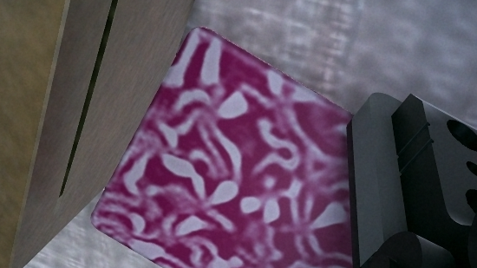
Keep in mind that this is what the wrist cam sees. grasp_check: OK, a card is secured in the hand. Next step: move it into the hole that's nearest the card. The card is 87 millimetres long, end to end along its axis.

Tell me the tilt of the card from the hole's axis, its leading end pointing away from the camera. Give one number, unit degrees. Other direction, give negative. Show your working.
If it were straight, the card would be seen about 75° from end-on
It's seen about 87° from end-on
Its rear end leans 87 - 75 = 12° further from the camera, so its leading end points nearer to the camera
Final answer: -12

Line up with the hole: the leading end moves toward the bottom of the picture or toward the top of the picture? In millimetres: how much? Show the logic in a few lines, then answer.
Leading end at (134, 134), hole at (92, 85)
Gap along the axis ≈ 9.9 mm
Pushed straight in, it lands at (91, 109)
Its miss has a component of 20.6 px toward the bottom of the picture
Scale that way ≈ 5.22 px/mm
Offset = 20.6 / 5.22 = 3.9 mm
Final answer: Up, 3.9 mm

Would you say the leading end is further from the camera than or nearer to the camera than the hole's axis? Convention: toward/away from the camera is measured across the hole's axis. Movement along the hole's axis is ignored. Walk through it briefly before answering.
Leading end at (134, 134), hole at (92, 85)
Gap along the axis ≈ 9.9 mm
Pushed straight in, it lands at (91, 109)
Its miss has a component of 11.6 px further from the camera
Scale that way ≈ 1.75 px/mm
Offset = 11.6 / 1.75 = 6.6 mm
Final answer: Further
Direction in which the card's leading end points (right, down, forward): [-0.86, -0.51, -0.07]
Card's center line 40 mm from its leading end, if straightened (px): (315, 238)
